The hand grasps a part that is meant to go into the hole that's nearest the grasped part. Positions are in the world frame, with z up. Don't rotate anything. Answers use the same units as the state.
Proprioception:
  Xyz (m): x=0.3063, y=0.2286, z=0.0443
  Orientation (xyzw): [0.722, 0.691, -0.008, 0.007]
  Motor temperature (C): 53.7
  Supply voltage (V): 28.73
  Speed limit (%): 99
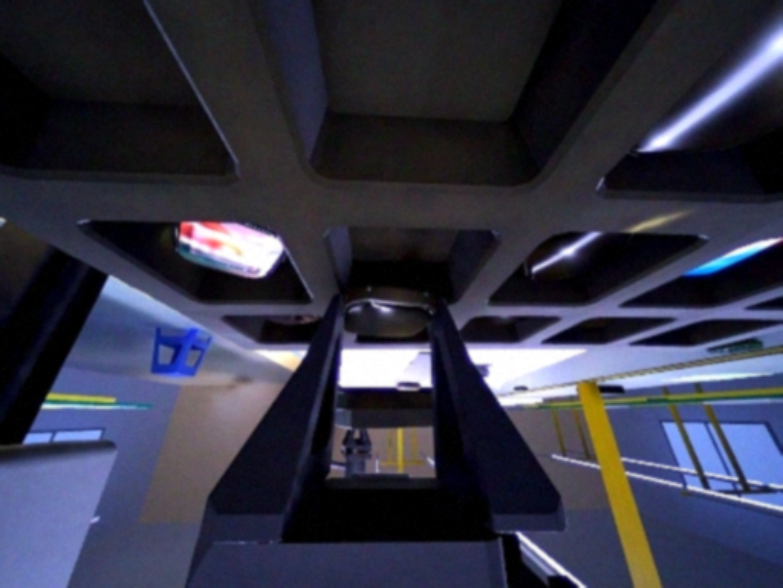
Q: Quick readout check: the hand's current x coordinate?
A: 0.3063 m
